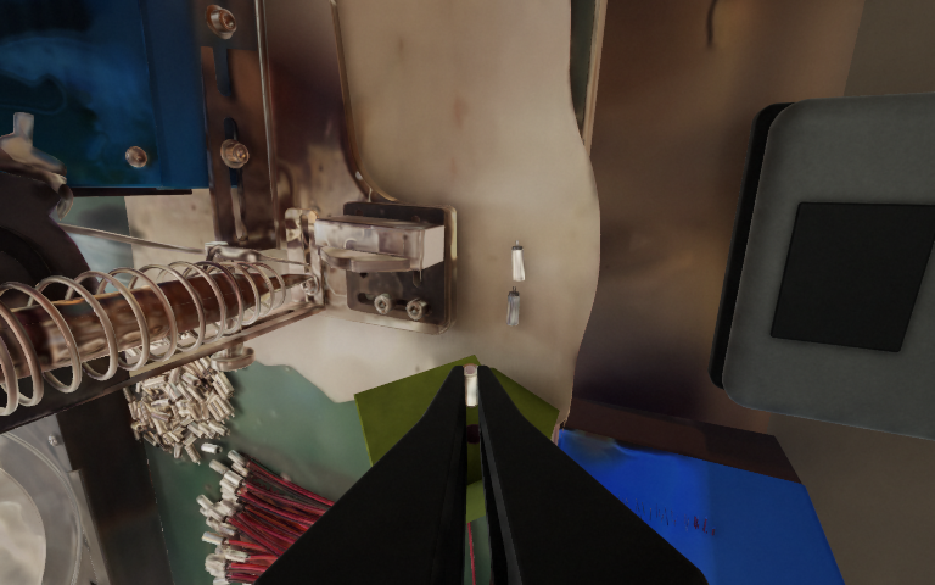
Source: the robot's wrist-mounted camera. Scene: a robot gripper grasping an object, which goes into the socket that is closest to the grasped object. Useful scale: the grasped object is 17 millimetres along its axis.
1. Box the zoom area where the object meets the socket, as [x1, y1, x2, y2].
[400, 320, 530, 450]
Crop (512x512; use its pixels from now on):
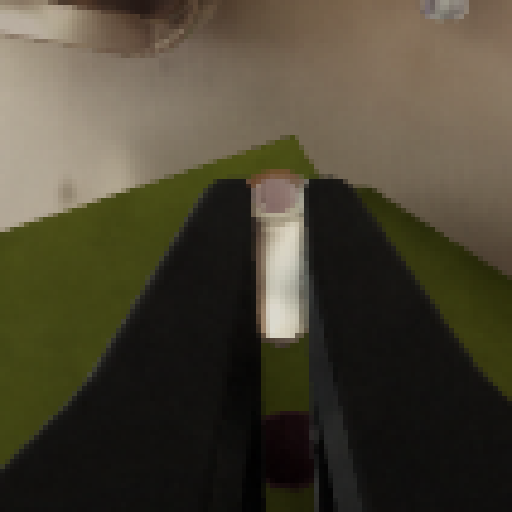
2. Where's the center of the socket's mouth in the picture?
[290, 449]
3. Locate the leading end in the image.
[282, 342]
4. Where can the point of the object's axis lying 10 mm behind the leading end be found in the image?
[278, 257]
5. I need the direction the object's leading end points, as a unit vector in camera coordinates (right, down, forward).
[0.04, 0.78, 0.63]
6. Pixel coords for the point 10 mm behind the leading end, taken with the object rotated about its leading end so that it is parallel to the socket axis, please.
[278, 253]
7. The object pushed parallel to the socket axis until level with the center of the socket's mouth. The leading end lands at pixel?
[285, 429]
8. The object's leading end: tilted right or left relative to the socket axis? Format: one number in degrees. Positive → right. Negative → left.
0
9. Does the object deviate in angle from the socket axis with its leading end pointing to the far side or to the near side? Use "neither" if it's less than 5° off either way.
neither
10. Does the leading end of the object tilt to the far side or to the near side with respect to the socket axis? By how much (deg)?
2° to the far side
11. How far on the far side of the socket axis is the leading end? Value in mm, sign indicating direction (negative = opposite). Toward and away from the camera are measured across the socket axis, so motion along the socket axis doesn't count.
1.8
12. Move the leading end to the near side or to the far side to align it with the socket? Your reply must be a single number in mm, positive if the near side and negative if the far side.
1.8
